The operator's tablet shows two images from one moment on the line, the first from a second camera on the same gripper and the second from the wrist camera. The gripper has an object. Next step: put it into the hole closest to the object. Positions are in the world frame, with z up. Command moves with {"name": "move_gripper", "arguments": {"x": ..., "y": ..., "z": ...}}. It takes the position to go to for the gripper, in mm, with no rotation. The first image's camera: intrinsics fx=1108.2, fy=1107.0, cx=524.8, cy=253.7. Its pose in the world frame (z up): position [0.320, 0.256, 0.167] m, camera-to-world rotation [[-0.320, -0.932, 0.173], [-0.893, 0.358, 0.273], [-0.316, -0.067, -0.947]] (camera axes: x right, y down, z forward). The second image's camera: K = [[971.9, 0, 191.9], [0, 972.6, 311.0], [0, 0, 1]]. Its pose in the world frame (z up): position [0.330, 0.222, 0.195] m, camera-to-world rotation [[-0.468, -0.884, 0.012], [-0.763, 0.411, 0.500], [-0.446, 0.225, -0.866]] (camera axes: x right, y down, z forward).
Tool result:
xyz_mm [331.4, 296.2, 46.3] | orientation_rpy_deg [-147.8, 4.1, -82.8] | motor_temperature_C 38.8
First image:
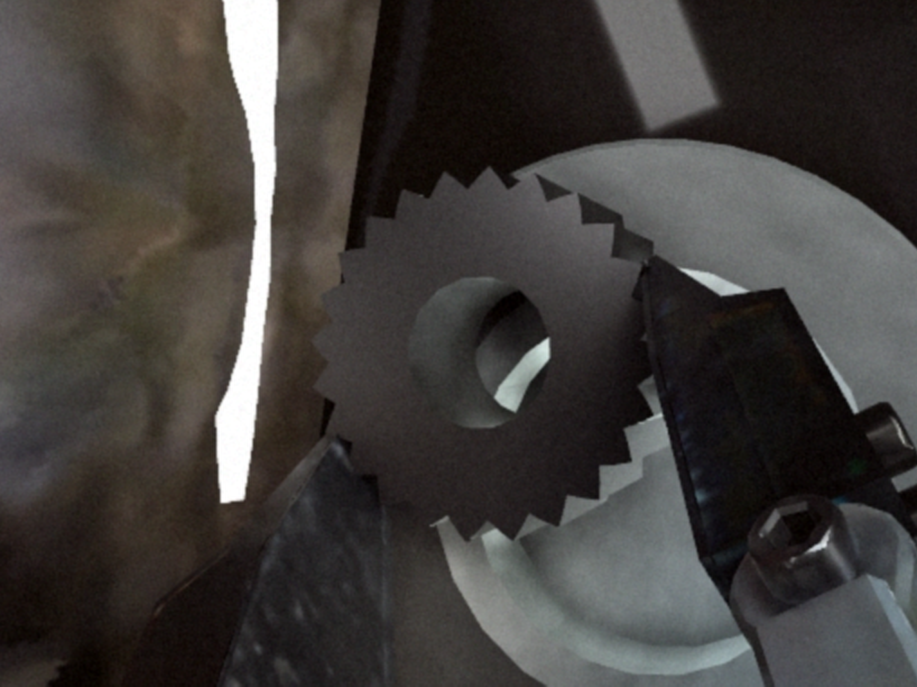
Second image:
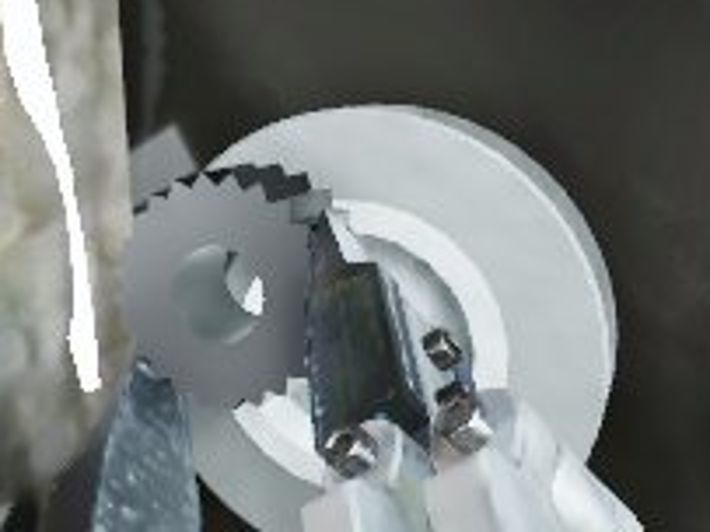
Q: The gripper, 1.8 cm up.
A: {"name": "move_gripper", "arguments": {"x": 331.4, "y": 296.2, "z": 64.3}}

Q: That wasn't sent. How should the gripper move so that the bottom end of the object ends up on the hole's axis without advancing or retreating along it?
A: {"name": "move_gripper", "arguments": {"x": 311.7, "y": 290.0, "z": 46.3}}
